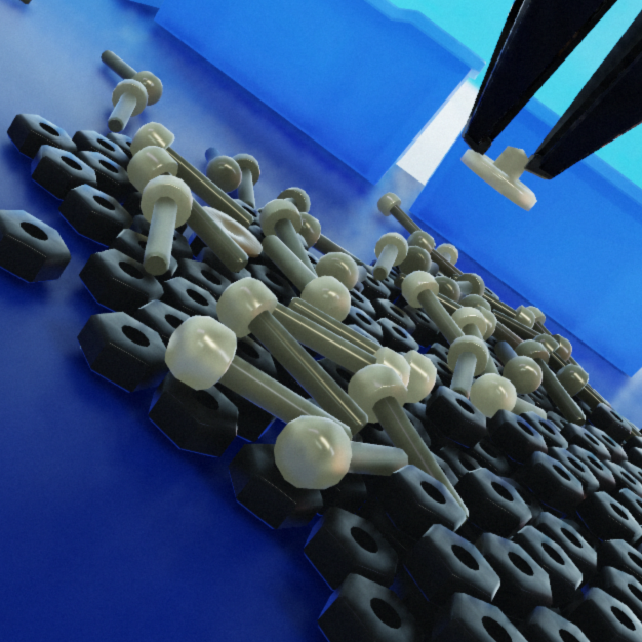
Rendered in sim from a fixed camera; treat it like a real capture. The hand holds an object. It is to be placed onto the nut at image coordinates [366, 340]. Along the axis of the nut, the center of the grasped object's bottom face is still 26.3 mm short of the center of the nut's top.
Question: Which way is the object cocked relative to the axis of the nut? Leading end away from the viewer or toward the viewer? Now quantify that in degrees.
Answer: away, 1°

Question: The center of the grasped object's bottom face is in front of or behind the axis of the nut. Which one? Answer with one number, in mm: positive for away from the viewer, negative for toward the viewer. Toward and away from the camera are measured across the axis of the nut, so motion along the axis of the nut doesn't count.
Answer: +5.5

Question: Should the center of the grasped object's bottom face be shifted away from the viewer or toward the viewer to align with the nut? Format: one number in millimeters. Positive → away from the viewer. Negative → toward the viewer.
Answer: -5.5
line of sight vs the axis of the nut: 75°
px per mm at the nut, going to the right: 7.3
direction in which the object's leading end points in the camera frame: [-0.57, 0.75, 0.34]
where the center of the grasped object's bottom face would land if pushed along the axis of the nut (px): (376, 334)
